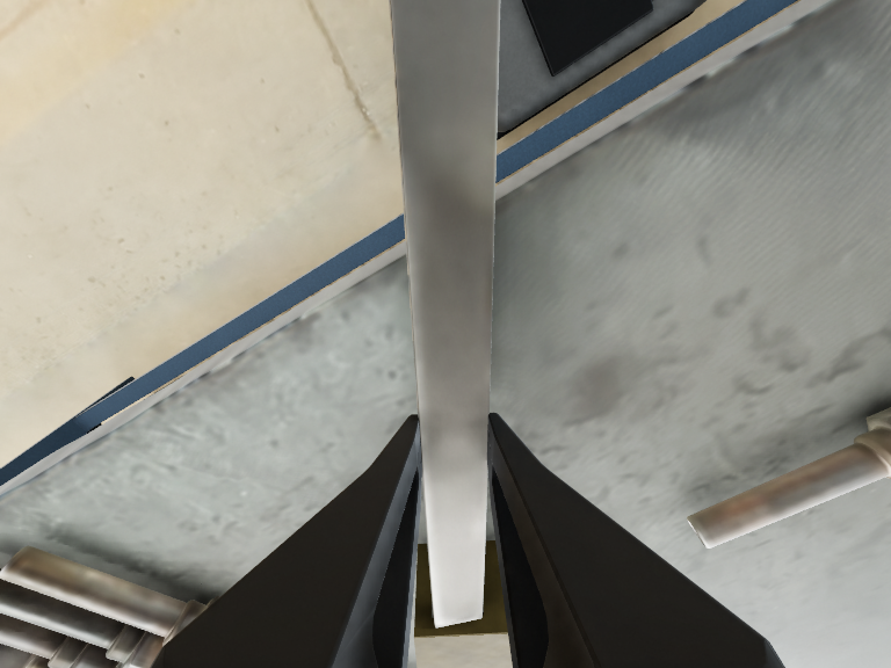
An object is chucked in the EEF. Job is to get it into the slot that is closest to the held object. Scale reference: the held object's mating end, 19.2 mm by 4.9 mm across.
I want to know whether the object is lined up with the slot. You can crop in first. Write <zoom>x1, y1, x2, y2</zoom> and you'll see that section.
<zoom>380, 488, 560, 668</zoom>
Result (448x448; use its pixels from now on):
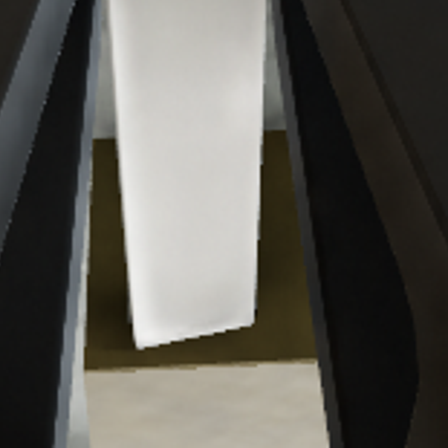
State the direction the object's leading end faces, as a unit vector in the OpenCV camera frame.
[0.03, 0.91, 0.41]
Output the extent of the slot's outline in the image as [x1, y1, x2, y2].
[127, 273, 257, 323]
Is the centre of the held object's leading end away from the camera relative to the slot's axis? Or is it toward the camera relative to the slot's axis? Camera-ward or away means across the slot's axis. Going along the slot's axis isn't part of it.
Toward
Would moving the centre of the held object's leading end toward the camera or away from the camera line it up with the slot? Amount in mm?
Away, 3 mm
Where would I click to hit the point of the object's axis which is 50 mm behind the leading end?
x=187, y=103
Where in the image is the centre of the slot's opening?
x=191, y=298
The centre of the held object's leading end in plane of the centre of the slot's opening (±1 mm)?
Yes
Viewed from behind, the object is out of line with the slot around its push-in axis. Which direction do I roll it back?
Clockwise
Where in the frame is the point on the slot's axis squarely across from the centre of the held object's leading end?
x=191, y=297
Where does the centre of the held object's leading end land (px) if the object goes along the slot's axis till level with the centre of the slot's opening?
x=192, y=321
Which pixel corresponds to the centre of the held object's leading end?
x=192, y=321
